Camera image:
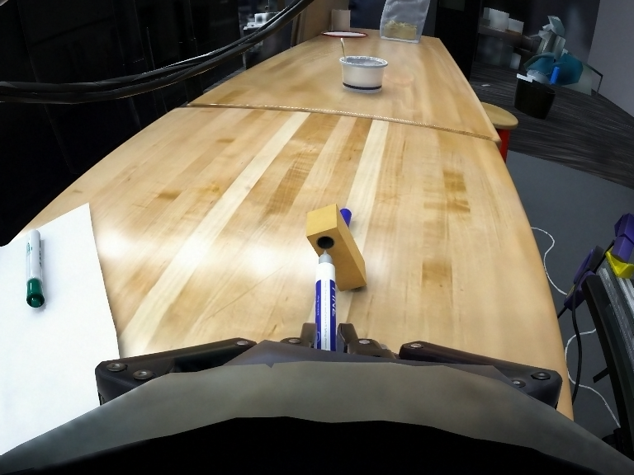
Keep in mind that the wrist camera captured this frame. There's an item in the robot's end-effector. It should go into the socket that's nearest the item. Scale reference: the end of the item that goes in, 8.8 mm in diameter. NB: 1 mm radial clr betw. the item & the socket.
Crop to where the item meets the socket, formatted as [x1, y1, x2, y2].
[270, 200, 370, 300]
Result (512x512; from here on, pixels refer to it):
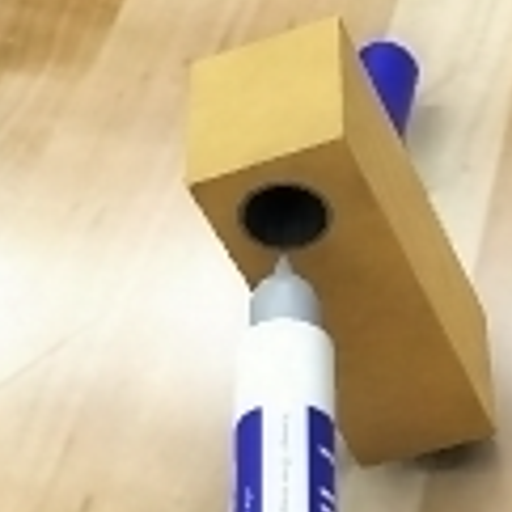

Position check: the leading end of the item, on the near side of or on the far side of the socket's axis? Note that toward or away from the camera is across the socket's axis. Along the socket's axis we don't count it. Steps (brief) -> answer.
Leading end at [283, 257], socket at [285, 217]
Gap along the axis ≈ 3.8 mm
Pushed straight in, it lands at [283, 236]
Its miss has a component of 19.4 px to the far side
Scale that way ≈ 5.73 px/mm
Offset = 19.4 / 5.73 = 3.4 mm
Answer: Far side

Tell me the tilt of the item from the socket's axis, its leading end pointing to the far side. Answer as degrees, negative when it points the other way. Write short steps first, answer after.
If it were straight, the item would be seen about 44° from end-on
It's seen about 48° from end-on
Its rear end leans 48 - 44 = 4° to the far side, so its leading end points to the near side
Answer: -4
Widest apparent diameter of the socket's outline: 84 px
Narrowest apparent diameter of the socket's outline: 61 px
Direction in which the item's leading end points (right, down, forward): [0.01, -0.72, 0.69]
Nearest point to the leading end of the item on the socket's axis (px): [284, 238]
